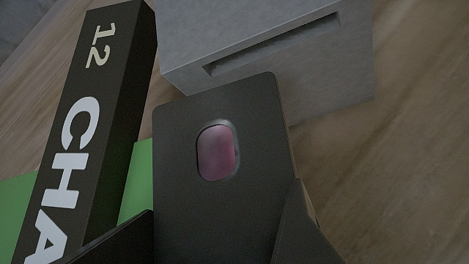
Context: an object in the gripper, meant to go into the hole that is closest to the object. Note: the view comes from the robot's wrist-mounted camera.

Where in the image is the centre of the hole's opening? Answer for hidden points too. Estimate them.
[269, 47]
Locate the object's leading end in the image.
[212, 93]
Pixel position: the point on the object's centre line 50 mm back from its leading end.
[223, 201]
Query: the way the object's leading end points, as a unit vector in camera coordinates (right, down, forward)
[-0.11, -0.91, 0.40]
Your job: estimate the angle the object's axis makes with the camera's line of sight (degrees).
59 deg
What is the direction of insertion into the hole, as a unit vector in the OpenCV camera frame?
[-0.16, -0.90, 0.41]
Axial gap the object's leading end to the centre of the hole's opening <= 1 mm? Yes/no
No
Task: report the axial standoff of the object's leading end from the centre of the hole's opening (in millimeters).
11.6 mm
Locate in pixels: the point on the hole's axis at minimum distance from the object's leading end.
[274, 68]
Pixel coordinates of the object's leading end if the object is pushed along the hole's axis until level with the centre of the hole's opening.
[209, 72]
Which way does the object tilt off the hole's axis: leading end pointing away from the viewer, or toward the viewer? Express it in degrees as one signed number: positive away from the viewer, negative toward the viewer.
0
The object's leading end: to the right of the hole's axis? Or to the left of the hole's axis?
Left
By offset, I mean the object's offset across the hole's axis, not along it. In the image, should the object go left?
No
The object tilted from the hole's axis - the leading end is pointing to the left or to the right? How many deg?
Right, 3 deg
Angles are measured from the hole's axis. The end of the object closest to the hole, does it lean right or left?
It leans right.
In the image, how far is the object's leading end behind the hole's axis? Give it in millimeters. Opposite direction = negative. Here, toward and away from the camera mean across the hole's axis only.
9.2
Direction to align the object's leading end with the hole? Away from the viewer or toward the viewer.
Toward
